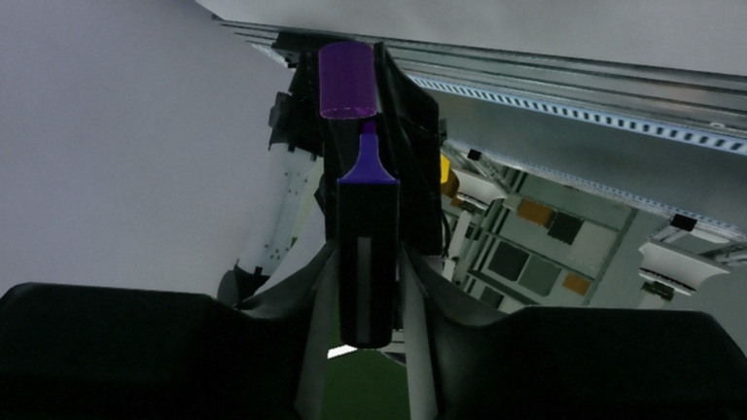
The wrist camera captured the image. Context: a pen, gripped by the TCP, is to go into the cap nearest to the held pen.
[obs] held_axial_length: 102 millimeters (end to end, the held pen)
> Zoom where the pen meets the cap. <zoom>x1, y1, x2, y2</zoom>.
<zoom>240, 20, 410, 190</zoom>
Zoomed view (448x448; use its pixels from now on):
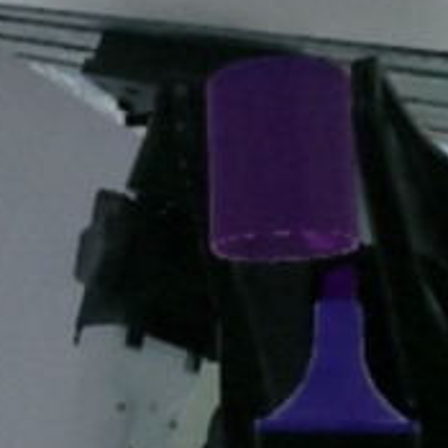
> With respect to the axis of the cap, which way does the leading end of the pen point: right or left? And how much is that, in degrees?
Right, 3°
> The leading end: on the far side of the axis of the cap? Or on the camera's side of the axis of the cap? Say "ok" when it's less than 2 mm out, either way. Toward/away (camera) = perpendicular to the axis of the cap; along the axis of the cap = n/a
Camera's side
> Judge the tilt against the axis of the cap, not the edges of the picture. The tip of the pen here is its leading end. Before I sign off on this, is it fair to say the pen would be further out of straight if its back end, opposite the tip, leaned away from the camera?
Yes
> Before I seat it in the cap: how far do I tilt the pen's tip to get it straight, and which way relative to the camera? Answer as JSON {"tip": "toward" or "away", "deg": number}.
{"tip": "away", "deg": 5}
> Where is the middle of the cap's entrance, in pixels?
(285, 246)
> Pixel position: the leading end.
(340, 264)
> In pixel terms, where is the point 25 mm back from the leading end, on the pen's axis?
(337, 415)
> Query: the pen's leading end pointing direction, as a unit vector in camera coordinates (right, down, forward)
[0.02, -1.00, -0.07]
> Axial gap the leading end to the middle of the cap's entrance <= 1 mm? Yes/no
No
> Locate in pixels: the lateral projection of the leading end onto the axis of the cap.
(286, 286)
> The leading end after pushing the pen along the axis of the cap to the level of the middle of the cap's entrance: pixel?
(338, 221)
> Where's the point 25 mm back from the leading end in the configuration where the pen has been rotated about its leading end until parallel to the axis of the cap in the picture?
(345, 414)
